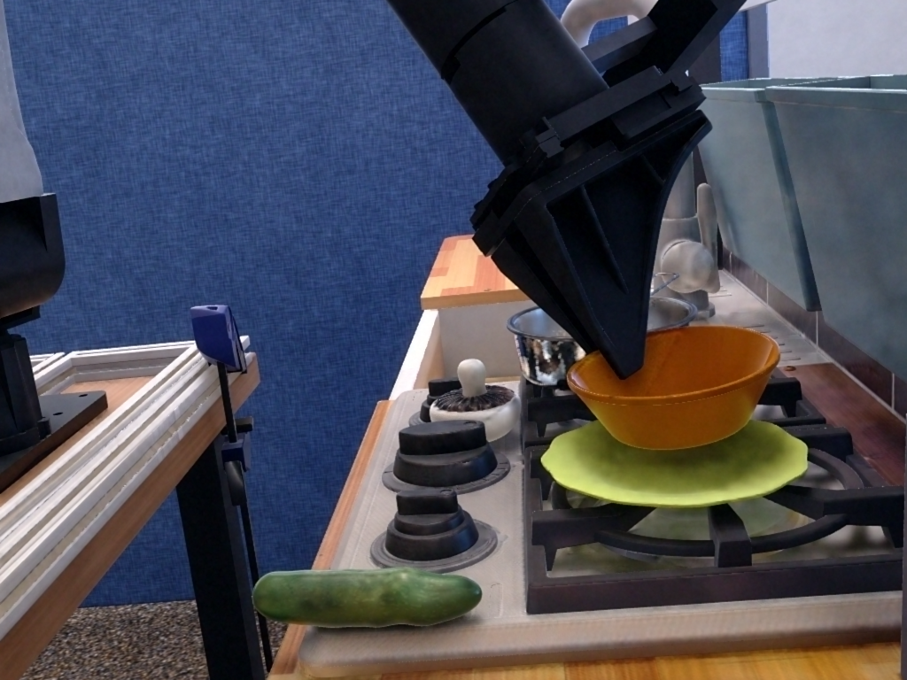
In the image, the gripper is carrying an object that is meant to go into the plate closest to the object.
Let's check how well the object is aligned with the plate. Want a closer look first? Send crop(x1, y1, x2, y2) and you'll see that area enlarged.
crop(467, 240, 907, 680)
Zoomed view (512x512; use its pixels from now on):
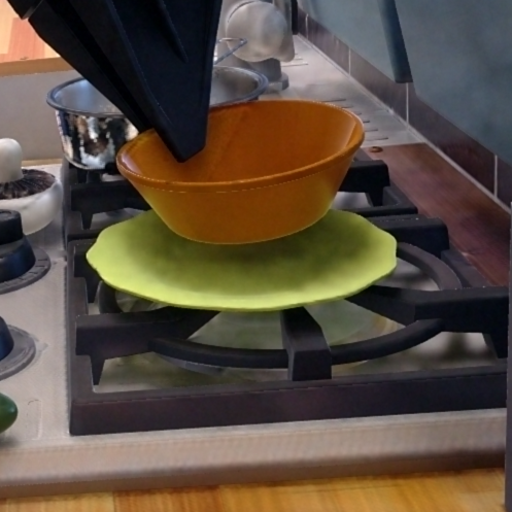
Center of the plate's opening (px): (252, 250)
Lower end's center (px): (247, 213)
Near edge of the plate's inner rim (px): (255, 300)
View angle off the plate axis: 69.4 degrees
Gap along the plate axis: 6.3 mm
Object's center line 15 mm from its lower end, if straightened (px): (245, 170)
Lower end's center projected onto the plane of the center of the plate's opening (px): (248, 231)
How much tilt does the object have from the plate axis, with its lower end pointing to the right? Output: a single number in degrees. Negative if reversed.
4.2
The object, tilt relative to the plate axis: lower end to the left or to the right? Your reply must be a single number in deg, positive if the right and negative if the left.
4.2
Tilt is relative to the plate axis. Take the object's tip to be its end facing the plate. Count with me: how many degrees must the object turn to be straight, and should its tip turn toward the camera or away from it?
2.9 degrees, toward the camera.
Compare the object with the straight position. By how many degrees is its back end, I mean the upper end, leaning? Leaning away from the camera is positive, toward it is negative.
-2.9°
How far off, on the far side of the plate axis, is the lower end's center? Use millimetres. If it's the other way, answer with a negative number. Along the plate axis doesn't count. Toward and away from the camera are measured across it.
18.2
